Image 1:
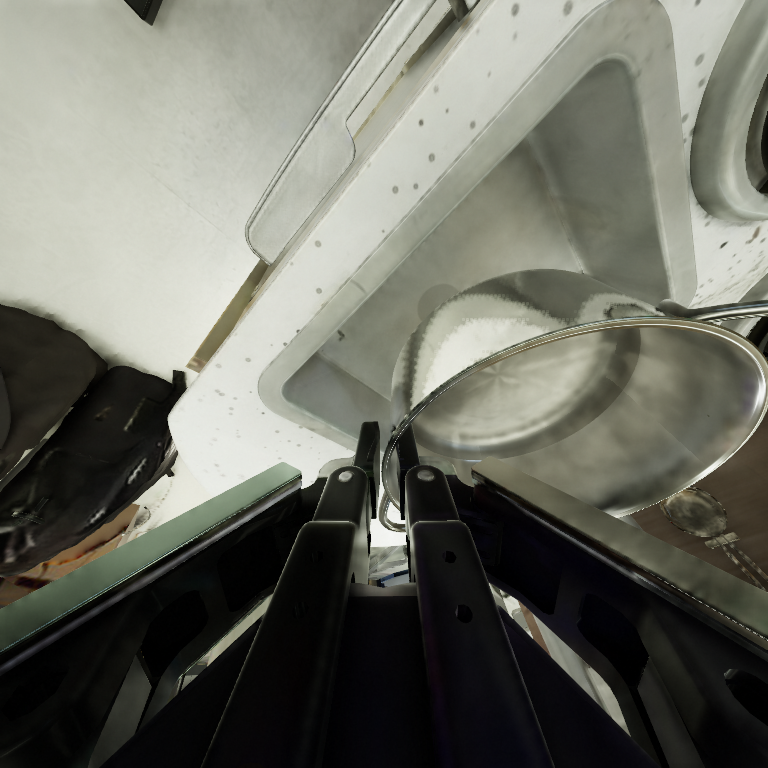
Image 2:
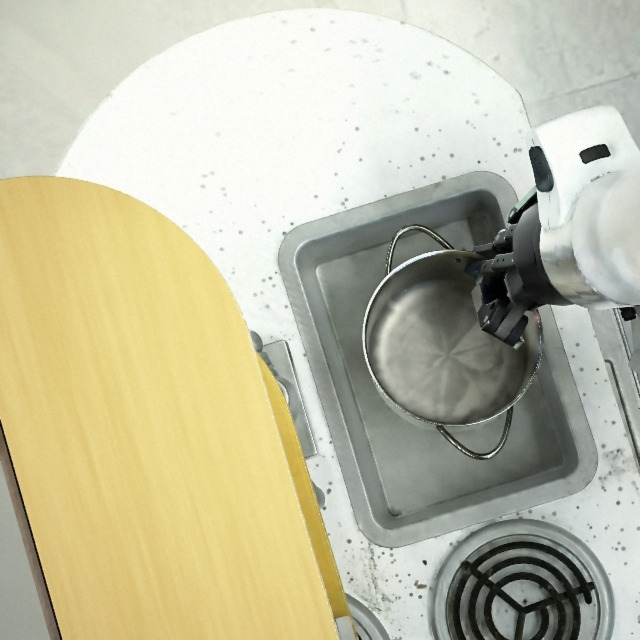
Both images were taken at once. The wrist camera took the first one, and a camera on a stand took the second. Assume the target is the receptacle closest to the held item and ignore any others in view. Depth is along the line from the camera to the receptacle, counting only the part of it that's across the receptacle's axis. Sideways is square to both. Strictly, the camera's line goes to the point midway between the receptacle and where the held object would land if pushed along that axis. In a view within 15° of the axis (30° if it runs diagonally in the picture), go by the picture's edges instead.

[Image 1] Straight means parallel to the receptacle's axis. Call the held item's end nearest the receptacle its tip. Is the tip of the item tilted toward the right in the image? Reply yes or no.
yes
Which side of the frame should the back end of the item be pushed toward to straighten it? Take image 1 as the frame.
Right
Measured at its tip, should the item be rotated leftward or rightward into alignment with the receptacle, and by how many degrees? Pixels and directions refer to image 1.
Leftward, 6°
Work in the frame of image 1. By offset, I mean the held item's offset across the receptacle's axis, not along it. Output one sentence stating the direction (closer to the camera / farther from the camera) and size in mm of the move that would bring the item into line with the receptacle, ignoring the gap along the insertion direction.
Move it 8.3 mm farther from the camera.
